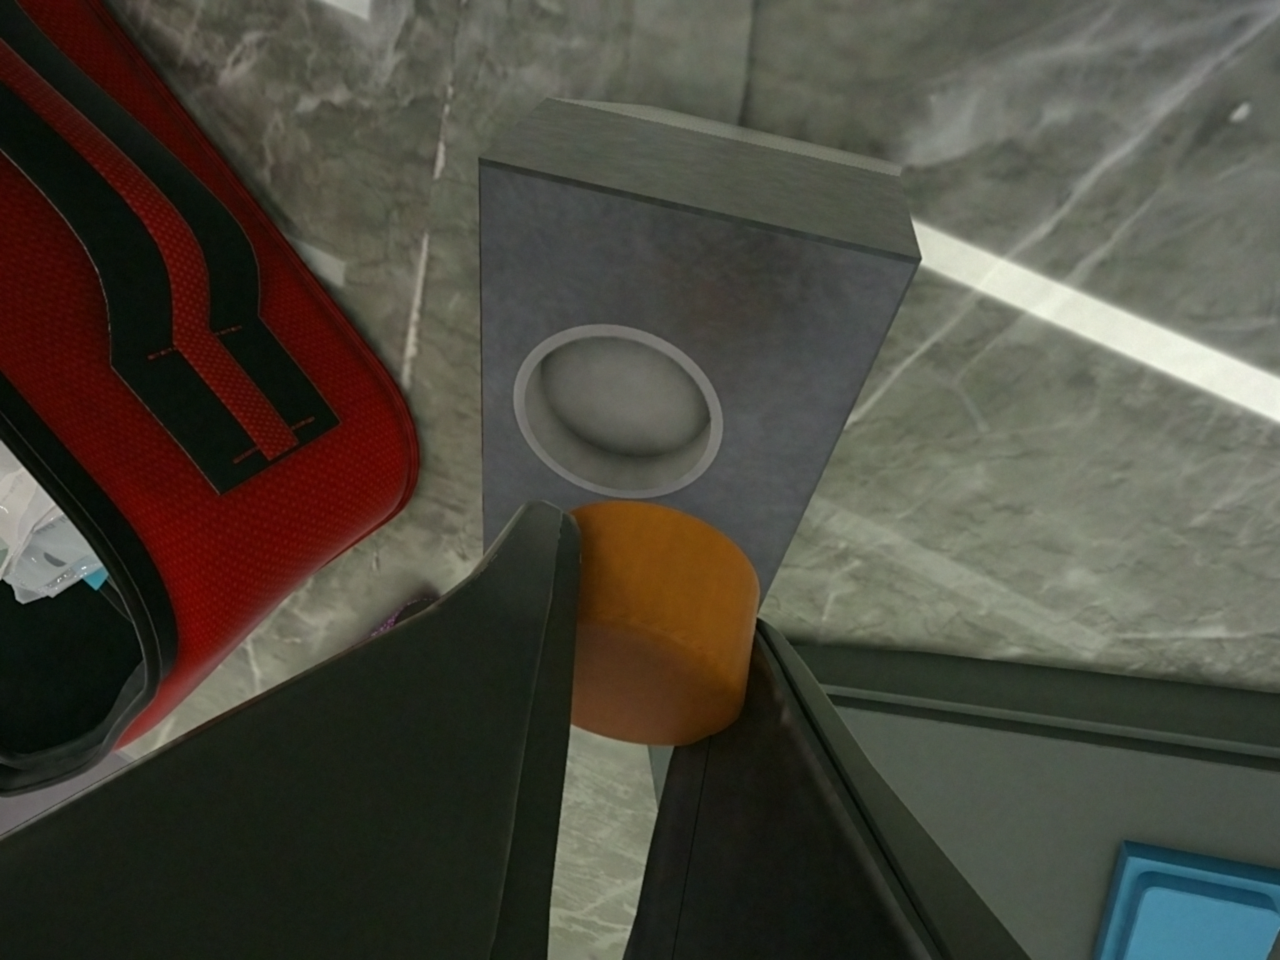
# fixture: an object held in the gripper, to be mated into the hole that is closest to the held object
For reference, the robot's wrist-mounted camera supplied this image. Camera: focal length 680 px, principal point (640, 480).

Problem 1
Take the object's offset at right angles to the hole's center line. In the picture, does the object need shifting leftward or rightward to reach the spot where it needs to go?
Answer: It needs shifting leftward.
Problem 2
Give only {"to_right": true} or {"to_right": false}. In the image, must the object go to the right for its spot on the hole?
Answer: {"to_right": false}
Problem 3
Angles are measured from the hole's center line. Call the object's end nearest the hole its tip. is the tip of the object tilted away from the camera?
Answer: no
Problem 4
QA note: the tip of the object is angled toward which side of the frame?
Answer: Right
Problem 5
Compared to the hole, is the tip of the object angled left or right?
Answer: Right.
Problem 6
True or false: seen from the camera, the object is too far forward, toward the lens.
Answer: True
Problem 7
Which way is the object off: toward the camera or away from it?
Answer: Toward the camera, 2.8 mm.
